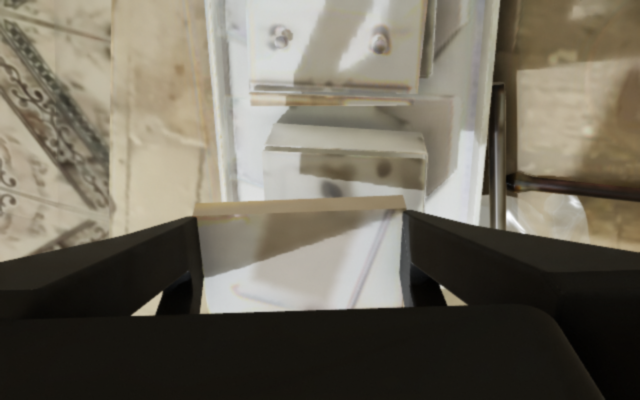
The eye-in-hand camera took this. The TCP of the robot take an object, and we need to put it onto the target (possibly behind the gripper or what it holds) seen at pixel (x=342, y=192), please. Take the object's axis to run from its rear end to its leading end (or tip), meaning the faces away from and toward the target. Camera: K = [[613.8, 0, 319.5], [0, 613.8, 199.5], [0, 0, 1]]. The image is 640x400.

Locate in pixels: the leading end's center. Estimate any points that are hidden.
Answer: (303, 247)
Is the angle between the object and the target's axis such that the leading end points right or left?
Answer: left
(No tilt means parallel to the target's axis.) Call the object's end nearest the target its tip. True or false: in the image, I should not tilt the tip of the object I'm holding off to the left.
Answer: True
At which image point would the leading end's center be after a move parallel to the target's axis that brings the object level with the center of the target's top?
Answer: (326, 192)
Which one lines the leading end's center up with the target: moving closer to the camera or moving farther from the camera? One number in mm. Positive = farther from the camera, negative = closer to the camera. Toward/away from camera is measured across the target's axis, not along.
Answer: -1.8
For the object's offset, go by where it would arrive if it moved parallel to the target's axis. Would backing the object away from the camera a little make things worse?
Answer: Yes
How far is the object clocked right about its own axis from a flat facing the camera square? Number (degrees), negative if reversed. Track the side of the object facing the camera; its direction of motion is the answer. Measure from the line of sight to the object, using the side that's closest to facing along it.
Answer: -3
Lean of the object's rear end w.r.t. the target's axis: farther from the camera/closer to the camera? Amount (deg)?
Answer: 3° farther
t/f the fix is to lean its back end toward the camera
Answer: true
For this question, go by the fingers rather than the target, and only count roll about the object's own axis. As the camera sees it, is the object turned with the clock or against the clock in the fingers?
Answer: against
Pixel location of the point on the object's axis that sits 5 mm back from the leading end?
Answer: (303, 260)
